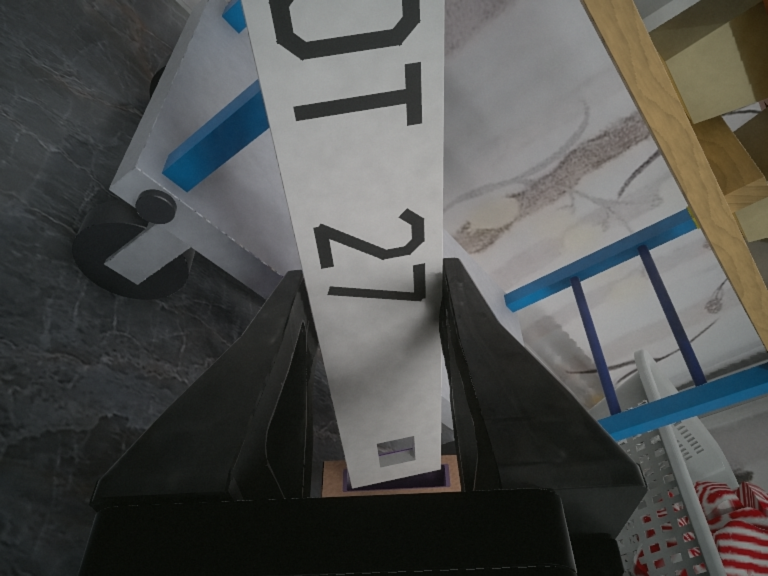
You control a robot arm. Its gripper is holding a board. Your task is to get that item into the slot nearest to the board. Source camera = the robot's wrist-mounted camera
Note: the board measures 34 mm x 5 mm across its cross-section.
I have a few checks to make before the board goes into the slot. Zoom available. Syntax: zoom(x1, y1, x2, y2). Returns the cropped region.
zoom(240, 236, 580, 576)
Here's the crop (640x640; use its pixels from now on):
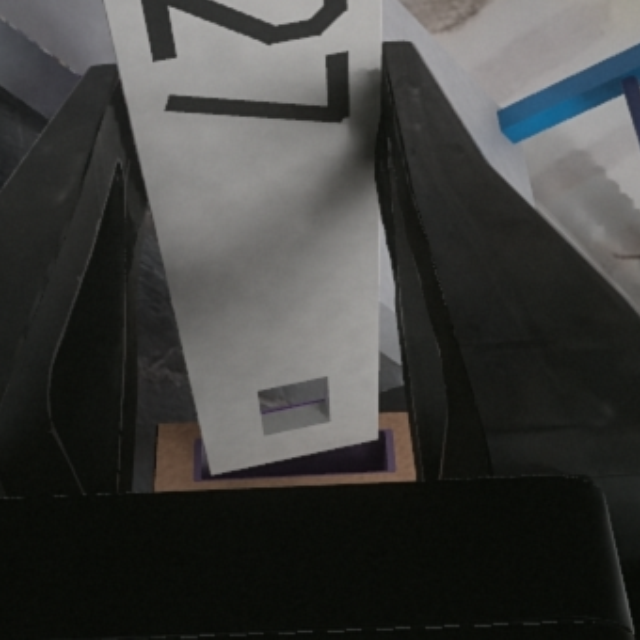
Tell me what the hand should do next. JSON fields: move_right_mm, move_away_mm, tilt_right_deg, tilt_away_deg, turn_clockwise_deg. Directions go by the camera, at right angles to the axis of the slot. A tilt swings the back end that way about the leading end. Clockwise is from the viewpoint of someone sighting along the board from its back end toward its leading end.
{"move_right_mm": 0.0, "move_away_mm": 0.2, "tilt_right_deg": -1, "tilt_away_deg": -1, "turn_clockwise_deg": 10}
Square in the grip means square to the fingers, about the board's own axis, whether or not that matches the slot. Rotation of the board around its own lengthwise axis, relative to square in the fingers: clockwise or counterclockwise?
Counterclockwise
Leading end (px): (292, 446)
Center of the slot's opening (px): (293, 455)
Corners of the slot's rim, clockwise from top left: (201, 439), (385, 430), (388, 471), (200, 479)
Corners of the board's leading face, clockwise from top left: (206, 452), (372, 417), (378, 439), (210, 476)
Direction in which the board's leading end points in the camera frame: [0.06, 0.69, 0.72]
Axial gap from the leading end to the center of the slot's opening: 4 mm
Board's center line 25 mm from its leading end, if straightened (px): (283, 385)
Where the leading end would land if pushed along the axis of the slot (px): (293, 455)
